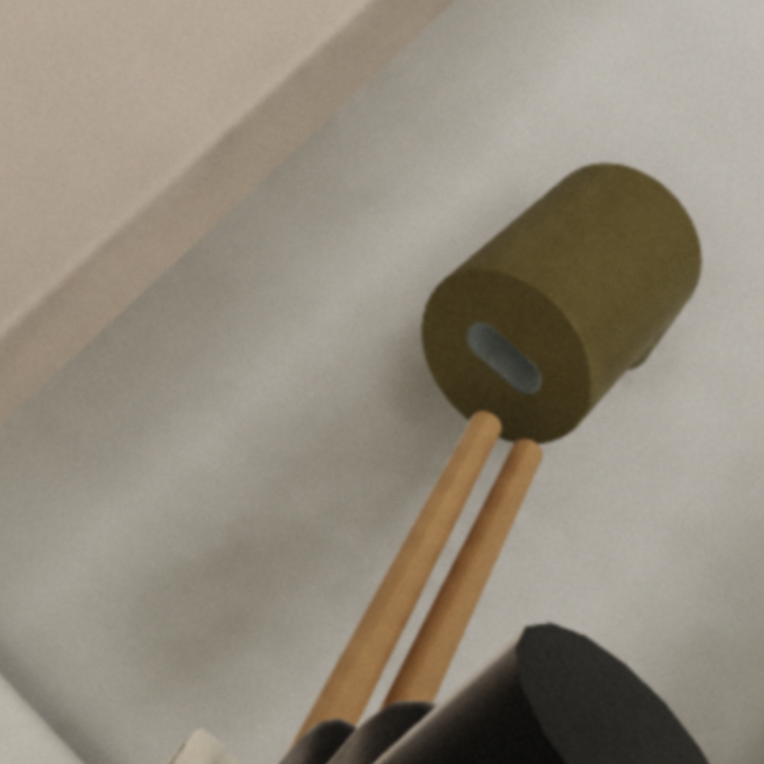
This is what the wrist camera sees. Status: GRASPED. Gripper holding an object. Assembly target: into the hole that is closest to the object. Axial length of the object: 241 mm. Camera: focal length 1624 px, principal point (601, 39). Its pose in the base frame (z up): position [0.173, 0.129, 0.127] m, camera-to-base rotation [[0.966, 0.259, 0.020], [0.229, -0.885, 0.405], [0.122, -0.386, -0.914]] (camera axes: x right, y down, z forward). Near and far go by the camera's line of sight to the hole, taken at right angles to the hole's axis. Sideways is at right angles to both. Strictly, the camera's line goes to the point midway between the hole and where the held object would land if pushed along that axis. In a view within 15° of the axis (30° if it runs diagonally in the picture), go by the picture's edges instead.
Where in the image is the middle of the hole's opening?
(503, 358)
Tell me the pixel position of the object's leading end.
(509, 433)
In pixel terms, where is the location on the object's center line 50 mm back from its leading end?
(378, 696)
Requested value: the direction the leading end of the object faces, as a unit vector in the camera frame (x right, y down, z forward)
[0.27, -0.43, 0.86]
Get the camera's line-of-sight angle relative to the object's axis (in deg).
43.6 degrees
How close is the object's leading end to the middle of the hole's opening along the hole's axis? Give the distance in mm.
13 mm
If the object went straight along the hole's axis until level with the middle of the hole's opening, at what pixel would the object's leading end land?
(550, 390)
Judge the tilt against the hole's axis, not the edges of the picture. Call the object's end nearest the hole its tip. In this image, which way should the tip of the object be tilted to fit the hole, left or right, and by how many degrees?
Right, 11.7 degrees
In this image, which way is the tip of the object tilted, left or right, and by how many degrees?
Left, 11.7 degrees
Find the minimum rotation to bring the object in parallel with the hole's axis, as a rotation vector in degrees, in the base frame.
[-2, -7, -10]
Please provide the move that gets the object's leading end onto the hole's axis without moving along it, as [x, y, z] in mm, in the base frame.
[-8.2, 3.2, -1.2]
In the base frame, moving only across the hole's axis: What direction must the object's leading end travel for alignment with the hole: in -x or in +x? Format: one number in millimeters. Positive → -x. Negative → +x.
8
